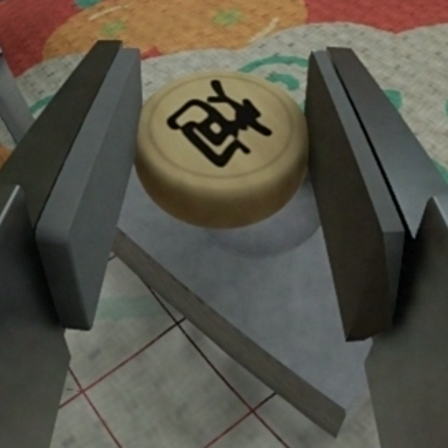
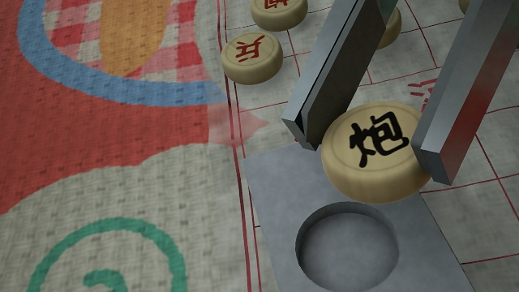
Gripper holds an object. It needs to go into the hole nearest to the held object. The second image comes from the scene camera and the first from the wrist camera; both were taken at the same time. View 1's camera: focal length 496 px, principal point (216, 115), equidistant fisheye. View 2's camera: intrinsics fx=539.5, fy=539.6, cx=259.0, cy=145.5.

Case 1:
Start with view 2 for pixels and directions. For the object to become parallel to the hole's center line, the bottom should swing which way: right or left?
Left
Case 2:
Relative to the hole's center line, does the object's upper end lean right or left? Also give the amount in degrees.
7.0 degrees left
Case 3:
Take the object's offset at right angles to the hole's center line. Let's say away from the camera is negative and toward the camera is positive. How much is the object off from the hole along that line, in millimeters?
-8.1 mm
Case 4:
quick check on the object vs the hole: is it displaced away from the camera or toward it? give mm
away from the camera, 8.1 mm
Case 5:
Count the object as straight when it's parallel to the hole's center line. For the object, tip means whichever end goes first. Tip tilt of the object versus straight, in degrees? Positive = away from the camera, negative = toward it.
-4.7°
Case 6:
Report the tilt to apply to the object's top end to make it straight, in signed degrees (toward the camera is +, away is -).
+4.7°
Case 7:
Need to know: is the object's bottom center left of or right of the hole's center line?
Right
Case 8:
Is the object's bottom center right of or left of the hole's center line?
Right
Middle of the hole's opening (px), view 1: (261, 199)
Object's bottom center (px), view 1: (220, 167)
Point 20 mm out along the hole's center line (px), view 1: (253, 137)
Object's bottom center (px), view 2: (381, 165)
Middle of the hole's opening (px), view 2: (346, 244)
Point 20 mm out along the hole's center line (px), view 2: (341, 206)
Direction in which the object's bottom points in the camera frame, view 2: [0.29, 0.68, 0.67]
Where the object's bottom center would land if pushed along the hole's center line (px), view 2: (382, 219)
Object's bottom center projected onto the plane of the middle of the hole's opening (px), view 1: (237, 247)
